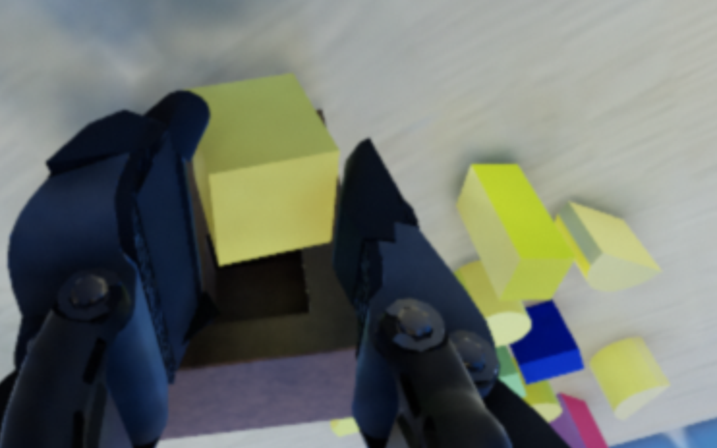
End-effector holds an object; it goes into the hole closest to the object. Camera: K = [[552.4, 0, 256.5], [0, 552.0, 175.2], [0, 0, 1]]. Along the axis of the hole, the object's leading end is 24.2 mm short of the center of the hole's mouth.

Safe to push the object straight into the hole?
No. Swing the object's back end 6.5 degrees left, pivoting on its leading end. Turn it 11.8 degrees clockwise, as seen from its back end. Shift the object 4.7 mm left. Then push it straight in.
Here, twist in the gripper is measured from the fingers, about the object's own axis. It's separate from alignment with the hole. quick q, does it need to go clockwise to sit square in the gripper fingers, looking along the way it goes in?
yes
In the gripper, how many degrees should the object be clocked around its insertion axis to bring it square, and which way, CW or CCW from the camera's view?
16.5° CW
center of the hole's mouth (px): x=253, y=270
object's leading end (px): x=258, y=207
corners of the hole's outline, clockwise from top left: x=205, y=235, x=297, y=222, x=310, y=312, x=203, y=326
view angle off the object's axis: 44.8 degrees
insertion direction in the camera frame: [0.14, 0.75, 0.65]
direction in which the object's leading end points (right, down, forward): [0.02, 0.74, 0.67]
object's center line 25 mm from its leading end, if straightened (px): x=243, y=129
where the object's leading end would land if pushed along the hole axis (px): x=270, y=267
